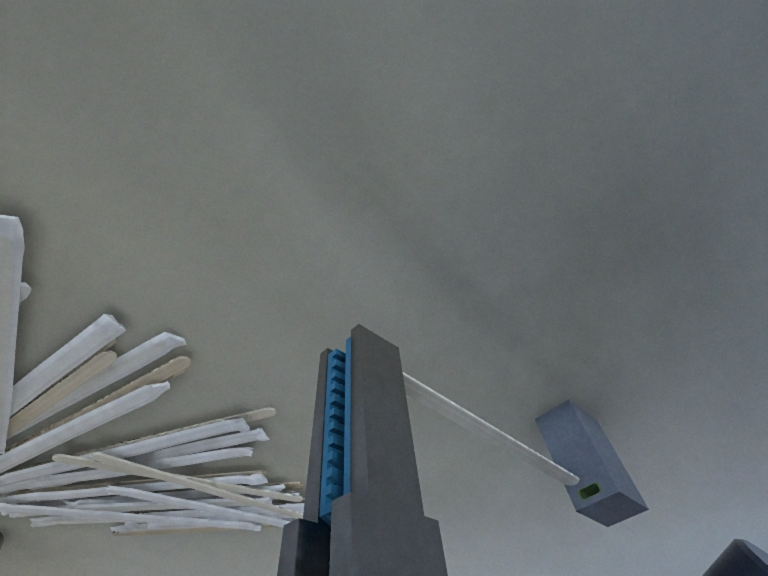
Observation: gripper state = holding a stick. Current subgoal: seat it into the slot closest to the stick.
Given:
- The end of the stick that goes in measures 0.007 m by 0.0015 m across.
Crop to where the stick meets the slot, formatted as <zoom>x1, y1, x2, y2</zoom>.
<zoom>540, 440, 640, 540</zoom>
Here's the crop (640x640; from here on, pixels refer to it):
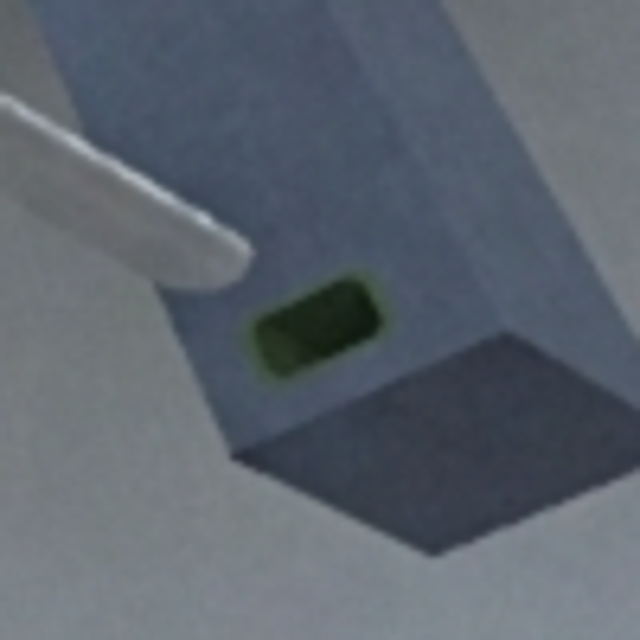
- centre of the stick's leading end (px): [223, 274]
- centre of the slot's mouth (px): [316, 327]
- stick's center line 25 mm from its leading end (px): [44, 170]
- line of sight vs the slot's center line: 27°
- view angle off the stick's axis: 29°
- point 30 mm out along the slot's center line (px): [125, 220]
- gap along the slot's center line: 24 mm
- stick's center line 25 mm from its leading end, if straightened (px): [46, 175]
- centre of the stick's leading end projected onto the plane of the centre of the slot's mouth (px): [376, 360]
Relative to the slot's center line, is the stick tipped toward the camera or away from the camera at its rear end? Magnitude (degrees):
away, 1°
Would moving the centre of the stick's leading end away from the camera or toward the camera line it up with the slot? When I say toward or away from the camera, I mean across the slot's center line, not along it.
away
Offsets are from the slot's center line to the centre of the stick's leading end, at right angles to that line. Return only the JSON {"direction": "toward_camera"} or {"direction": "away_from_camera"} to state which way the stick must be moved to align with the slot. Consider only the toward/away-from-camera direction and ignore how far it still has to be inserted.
{"direction": "away_from_camera"}
